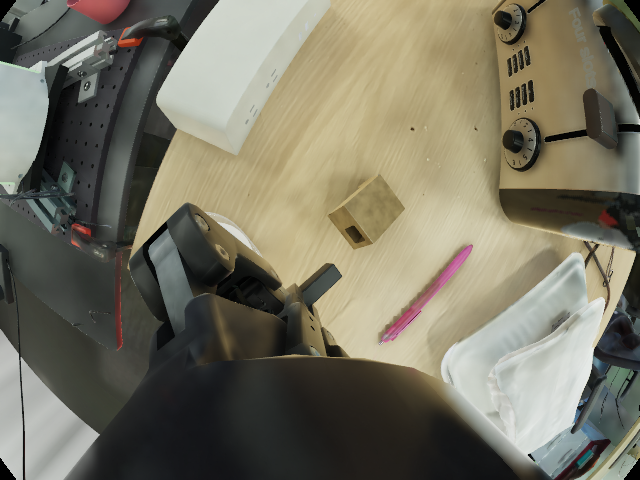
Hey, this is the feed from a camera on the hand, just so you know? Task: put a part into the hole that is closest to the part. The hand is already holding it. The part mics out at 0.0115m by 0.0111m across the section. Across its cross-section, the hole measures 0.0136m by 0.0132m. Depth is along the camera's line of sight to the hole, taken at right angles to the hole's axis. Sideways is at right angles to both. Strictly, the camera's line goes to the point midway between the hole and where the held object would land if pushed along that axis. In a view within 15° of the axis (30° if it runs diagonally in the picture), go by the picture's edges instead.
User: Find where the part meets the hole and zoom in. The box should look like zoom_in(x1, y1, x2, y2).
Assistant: zoom_in(280, 190, 410, 320)
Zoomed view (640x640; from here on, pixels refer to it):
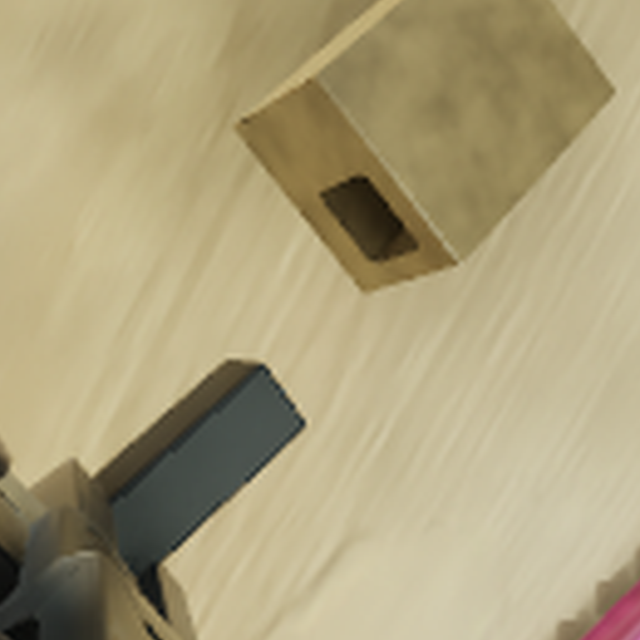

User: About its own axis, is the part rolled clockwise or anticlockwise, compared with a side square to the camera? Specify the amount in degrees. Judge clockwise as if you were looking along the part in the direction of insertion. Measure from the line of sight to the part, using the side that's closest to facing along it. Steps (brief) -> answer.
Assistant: Across its leading end, its midline runs from [245, 356] to [292, 422]
Square to the camera, that would run from [240, 358] to [298, 421]
So it's rolled about 22° clockwise
Answer: clockwise, 22 degrees

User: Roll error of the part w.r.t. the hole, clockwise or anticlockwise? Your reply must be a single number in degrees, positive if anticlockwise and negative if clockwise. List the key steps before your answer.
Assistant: Across its leading end, its midline runs from [245, 356] to [292, 422]
Matched to the hole, that would run from [243, 356] to [294, 422]
So it's rolled about 8° clockwise
Answer: -8

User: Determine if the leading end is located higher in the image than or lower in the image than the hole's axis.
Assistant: lower

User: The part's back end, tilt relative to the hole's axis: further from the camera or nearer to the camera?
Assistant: further

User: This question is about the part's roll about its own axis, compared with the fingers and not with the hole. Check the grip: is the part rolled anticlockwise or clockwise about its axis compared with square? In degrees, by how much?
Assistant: clockwise, 7 degrees

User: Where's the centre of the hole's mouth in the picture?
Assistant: [368, 220]

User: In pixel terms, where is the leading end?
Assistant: [269, 390]

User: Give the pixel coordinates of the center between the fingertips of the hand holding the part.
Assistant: [68, 570]

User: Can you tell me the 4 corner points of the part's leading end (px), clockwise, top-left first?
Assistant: [227, 354], [265, 358], [313, 426], [272, 418]

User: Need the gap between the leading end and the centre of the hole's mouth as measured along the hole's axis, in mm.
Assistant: 29.6 mm

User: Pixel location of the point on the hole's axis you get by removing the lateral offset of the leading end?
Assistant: [232, 353]

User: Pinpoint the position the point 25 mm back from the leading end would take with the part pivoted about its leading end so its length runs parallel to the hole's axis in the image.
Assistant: [139, 519]
